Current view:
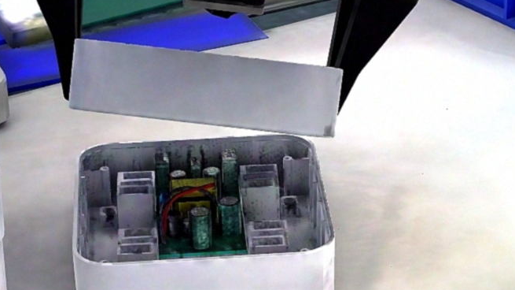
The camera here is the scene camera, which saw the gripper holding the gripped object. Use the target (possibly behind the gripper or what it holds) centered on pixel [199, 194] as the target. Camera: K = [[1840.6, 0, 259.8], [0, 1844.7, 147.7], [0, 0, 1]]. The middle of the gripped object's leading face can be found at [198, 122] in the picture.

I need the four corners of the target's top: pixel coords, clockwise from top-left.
[74, 143], [313, 130], [339, 252], [70, 267]

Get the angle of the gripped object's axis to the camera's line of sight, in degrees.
89°

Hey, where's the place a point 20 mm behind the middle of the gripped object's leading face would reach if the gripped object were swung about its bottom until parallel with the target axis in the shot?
[196, 72]

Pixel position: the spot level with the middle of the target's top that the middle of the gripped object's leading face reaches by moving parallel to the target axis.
[202, 194]

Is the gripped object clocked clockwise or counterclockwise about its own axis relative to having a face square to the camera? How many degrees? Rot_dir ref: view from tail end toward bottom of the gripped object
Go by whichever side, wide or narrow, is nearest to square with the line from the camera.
Counterclockwise, 2°

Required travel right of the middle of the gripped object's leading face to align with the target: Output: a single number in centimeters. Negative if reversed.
-0.09

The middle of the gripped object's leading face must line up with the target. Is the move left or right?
Left

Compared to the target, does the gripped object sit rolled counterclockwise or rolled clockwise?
Clockwise

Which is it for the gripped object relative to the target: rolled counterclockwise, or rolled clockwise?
Clockwise

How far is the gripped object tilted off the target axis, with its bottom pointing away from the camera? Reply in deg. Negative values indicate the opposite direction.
-26

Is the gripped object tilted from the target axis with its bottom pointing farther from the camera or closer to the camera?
Closer

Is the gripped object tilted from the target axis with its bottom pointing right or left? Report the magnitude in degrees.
Left, 9°

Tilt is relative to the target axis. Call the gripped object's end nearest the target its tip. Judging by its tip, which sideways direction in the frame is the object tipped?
Left
